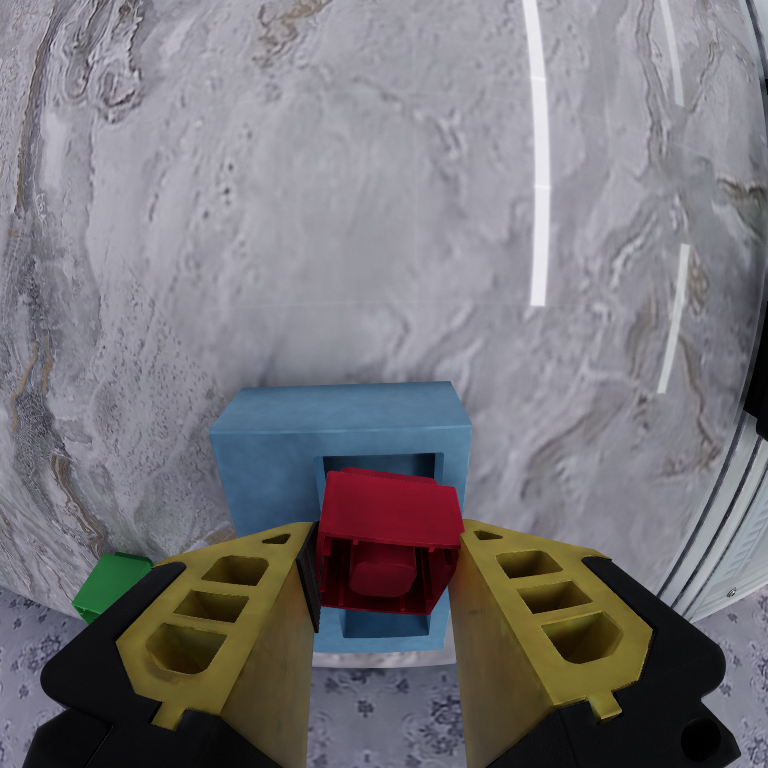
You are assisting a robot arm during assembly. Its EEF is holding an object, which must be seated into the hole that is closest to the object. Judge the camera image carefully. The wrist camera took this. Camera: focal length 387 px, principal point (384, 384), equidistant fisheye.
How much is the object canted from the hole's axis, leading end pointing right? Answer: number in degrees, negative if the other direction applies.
0.9

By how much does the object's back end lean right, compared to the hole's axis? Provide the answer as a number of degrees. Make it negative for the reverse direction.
-0.9

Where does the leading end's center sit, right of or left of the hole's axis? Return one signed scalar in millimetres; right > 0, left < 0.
0.3

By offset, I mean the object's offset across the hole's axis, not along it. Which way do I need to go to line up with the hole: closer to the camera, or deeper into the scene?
Deeper into the scene.

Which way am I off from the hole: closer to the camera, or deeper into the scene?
Closer to the camera.

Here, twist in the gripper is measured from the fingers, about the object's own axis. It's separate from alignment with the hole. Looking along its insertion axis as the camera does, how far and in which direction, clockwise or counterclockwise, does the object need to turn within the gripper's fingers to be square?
It needs to turn 10.6° counterclockwise in the fingers.

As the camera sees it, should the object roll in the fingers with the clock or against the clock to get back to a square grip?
against the clock

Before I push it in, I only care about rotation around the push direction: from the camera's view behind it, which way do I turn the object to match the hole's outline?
Counterclockwise

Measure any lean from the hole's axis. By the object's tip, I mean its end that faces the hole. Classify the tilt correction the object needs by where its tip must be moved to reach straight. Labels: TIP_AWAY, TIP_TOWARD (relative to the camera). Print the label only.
TIP_AWAY

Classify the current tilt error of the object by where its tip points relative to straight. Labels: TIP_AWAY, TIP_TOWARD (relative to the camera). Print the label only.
TIP_TOWARD
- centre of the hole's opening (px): (380, 505)
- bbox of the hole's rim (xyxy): [312, 452, 444, 548]
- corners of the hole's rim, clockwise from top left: (312, 456), (444, 452), (437, 545), (326, 548)
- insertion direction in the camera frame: [-0.02, -0.36, 0.93]
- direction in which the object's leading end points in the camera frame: [-0.01, -0.47, 0.88]
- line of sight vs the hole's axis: 39.5 degrees
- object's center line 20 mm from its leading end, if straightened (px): (383, 560)
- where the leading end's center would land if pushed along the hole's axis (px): (381, 495)
